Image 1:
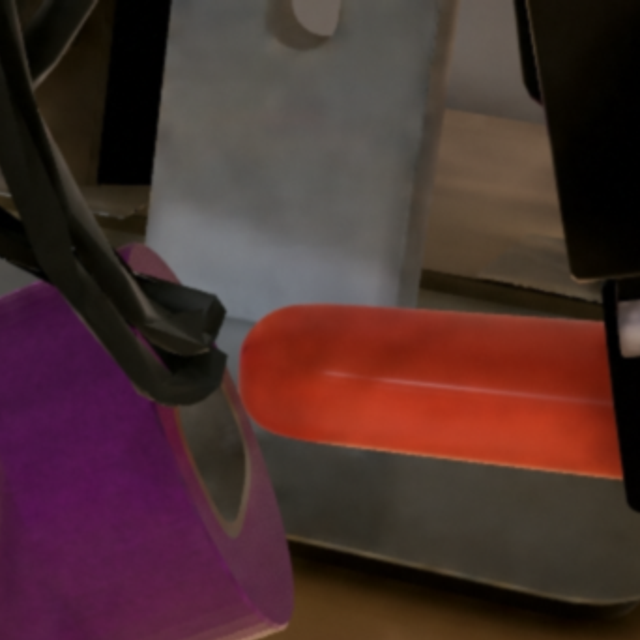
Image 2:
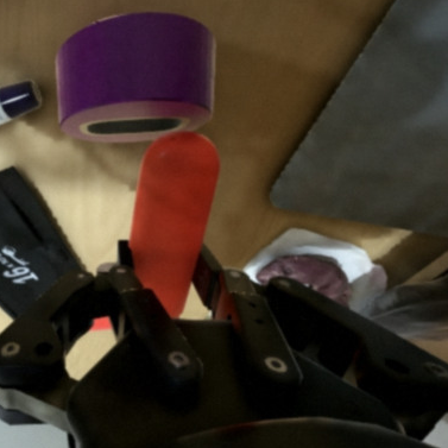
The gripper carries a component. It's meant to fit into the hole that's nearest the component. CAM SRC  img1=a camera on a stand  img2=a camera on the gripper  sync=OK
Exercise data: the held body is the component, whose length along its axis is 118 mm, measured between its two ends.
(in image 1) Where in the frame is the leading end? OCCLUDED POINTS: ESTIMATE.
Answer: [240, 363]
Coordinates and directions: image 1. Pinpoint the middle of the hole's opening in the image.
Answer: [213, 433]
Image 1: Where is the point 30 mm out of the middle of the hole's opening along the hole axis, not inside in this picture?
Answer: [389, 365]
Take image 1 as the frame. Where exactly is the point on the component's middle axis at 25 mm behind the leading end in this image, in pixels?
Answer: [392, 377]
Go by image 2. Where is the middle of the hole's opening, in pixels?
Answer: [133, 126]
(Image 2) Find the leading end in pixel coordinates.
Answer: [186, 132]
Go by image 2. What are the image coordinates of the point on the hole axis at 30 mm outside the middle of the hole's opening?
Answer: [134, 195]
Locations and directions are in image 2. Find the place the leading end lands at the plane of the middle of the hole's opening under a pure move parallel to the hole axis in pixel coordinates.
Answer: [186, 122]
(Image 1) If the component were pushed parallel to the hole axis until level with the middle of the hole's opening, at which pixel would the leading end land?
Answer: [217, 372]
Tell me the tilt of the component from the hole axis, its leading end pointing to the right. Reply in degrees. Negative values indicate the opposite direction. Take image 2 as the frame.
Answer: +8.0
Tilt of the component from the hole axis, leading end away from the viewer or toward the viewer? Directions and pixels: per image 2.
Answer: toward
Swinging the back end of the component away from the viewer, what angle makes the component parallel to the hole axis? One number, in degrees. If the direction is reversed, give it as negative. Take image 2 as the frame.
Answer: -25.8
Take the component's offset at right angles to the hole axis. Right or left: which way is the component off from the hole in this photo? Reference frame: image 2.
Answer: It's off to the right.
